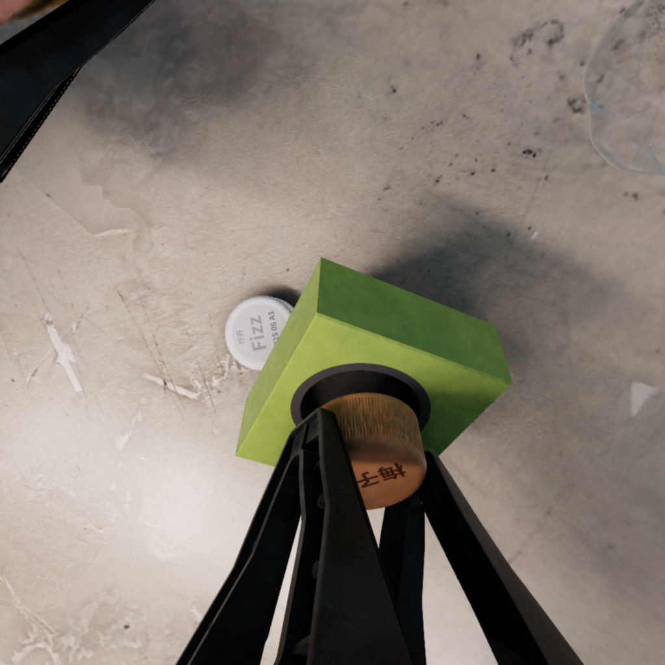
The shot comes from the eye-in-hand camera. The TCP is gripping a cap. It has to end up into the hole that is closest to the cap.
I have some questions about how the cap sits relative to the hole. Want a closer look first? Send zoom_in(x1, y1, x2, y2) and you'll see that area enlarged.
zoom_in(200, 310, 450, 560)
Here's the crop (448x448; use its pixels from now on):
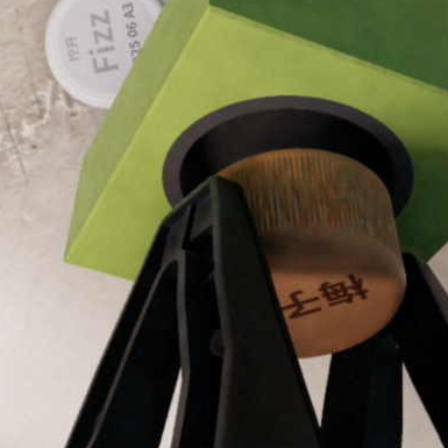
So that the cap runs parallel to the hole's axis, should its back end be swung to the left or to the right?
Left
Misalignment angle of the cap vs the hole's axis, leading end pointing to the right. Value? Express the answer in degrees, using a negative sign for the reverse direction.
-5
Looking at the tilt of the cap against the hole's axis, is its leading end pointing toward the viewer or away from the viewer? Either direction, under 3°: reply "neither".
neither
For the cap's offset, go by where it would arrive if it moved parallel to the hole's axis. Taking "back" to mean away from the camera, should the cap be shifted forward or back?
forward
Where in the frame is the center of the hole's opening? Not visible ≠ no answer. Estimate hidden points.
[287, 183]
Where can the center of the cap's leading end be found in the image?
[289, 217]
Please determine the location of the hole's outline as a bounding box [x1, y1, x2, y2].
[180, 108, 395, 248]
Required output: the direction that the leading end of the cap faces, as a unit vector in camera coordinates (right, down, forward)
[-0.05, -0.65, 0.76]
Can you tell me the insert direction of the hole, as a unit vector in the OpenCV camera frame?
[0.03, -0.67, 0.74]
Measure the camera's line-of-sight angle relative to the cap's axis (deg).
51
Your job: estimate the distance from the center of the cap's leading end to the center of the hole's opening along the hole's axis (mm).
6
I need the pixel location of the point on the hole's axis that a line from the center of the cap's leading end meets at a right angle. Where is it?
[287, 214]
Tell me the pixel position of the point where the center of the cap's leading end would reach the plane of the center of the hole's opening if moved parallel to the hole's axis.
[289, 186]
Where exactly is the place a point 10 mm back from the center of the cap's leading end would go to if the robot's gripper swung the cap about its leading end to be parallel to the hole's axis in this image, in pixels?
[290, 274]
